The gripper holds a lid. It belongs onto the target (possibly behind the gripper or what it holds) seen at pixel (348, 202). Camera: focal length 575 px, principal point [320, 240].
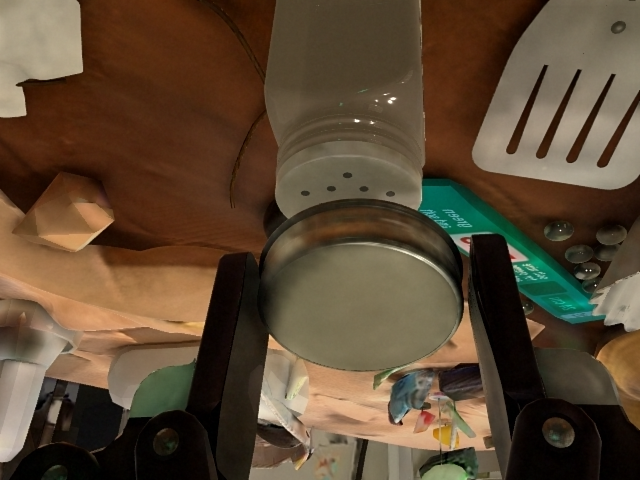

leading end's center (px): [359, 275]
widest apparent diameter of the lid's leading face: 203 px
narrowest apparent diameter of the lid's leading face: 141 px
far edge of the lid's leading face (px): [357, 337]
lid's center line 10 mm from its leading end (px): [359, 310]
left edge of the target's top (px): [274, 201]
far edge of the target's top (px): [347, 239]
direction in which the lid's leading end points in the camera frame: [0.06, -0.68, 0.73]

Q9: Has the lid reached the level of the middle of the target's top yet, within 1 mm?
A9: no
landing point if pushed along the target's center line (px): [361, 172]

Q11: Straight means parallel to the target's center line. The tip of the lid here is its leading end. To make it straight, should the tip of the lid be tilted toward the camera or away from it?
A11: The tip should be tilted 17° toward the camera.

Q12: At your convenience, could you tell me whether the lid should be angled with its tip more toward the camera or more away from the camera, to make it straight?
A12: Toward

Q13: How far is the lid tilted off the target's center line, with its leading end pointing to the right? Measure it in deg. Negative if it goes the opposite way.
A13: 0

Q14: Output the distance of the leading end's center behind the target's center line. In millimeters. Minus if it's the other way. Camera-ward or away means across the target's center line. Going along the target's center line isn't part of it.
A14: -13.5

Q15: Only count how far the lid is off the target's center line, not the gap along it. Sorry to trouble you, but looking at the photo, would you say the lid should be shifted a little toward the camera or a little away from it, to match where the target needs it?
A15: away
